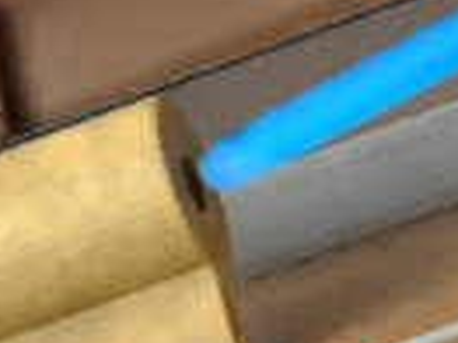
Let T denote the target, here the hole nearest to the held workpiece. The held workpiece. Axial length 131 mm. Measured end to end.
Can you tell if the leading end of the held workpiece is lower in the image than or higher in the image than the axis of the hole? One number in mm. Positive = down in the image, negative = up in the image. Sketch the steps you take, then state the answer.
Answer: Leading end at (202, 177), hole at (193, 183)
Gap along the axis ≈ 0.7 mm
Pushed straight in, it lands at (196, 179)
Its miss has a component of 3.0 px up in the image
Scale that way ≈ 9.12 px/mm
Offset = 3.0 / 9.12 = 0.3 mm
Final answer: -0.3
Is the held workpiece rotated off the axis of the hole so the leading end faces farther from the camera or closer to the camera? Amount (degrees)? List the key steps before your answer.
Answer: If it were straight, the held workpiece would be seen about 77° from end-on
It's seen about 81° from end-on
Its rear end leans 81 - 77 = 4° farther from the camera, so its leading end points closer to the camera
Final answer: Closer, 4 degrees
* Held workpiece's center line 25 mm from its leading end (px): (402, 71)
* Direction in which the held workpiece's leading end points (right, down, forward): [-0.87, 0.47, 0.13]
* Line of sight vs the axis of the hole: 77 degrees
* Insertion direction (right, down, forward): [-0.92, 0.34, 0.21]
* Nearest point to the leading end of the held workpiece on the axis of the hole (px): (199, 181)
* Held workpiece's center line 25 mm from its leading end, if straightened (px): (411, 99)
